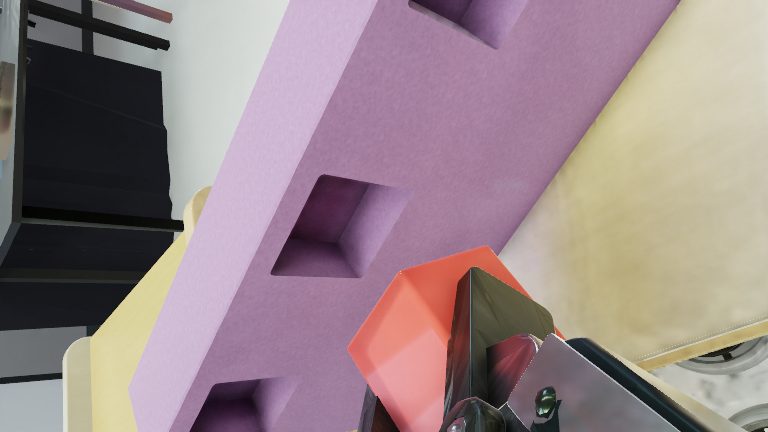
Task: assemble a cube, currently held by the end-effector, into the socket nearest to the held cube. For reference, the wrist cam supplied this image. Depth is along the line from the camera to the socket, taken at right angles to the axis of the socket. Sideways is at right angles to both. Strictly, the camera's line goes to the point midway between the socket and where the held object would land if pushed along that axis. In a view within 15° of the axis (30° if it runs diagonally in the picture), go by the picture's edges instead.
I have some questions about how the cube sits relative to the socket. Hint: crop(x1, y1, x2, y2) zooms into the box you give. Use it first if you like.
crop(200, 0, 570, 370)
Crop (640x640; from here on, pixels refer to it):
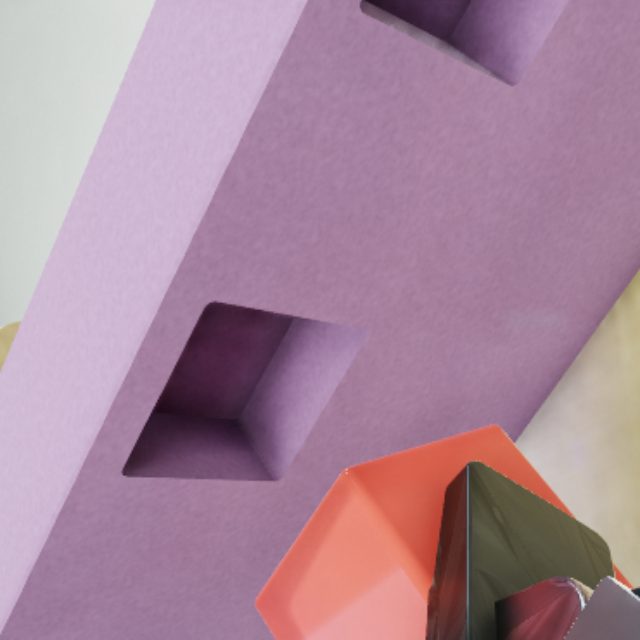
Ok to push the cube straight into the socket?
No. Swing the cube's tail end 13° toward the camera, pivoting on its leading end. Twist it 11° clockwise, as seen from its tail end. Move the cube 5 mm left. Then guide it straight in.
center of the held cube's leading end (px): (374, 510)
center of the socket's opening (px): (248, 401)
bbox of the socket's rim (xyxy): [118, 300, 370, 481]
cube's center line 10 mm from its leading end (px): (417, 571)
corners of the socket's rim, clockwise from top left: (208, 300), (370, 330), (280, 481), (118, 476)
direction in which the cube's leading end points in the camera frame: [-0.54, -0.72, 0.45]
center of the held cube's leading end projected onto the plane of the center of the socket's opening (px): (277, 381)
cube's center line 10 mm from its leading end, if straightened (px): (414, 565)
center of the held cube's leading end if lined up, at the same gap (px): (341, 534)
